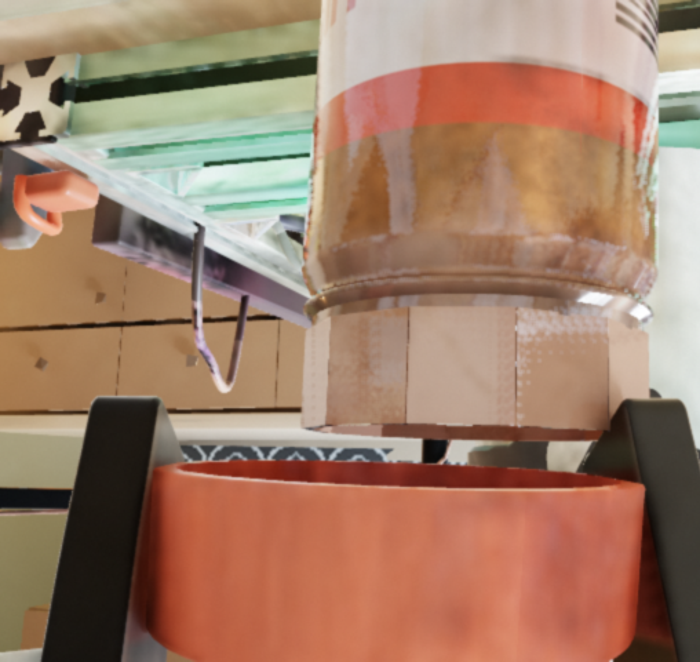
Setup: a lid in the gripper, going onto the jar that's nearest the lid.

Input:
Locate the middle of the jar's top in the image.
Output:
(474, 434)
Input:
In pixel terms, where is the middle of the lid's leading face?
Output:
(401, 470)
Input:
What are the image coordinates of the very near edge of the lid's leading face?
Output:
(384, 488)
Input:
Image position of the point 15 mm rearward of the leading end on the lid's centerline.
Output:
(396, 600)
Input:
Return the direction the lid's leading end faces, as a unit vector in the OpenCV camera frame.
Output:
[0.04, -0.99, 0.11]
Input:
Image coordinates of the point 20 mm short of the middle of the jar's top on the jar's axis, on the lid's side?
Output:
(471, 574)
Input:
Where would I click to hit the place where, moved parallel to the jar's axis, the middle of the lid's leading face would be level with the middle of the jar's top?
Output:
(402, 424)
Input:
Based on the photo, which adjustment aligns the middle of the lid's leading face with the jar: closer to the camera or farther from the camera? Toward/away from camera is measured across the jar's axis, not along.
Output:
Farther
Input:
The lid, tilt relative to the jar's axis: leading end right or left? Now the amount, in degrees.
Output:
Right, 1 degree
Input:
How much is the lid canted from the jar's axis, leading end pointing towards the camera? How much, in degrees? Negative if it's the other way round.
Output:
3
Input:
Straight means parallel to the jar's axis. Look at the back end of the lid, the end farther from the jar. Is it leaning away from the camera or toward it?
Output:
Away
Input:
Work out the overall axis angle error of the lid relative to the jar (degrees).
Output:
3 degrees
